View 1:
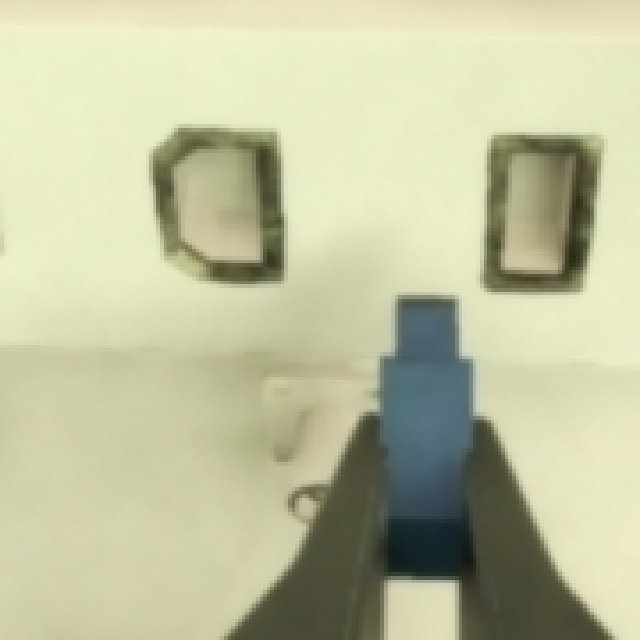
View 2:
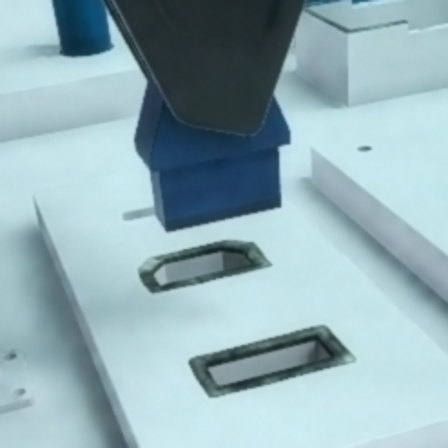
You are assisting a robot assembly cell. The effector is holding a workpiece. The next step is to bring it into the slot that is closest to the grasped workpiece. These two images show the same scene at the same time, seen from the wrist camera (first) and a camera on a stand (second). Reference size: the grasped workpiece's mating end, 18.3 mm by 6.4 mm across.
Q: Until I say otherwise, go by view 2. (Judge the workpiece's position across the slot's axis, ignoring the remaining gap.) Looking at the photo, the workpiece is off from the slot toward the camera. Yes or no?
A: No

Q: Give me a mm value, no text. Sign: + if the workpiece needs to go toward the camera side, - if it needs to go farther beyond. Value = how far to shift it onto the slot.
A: 11.2

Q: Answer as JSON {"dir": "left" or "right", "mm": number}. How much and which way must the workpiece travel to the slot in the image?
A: {"dir": "right", "mm": 5.9}

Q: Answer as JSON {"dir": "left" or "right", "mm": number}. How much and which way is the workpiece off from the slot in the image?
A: {"dir": "left", "mm": 5.9}

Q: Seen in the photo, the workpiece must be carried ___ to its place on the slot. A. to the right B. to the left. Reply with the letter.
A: A
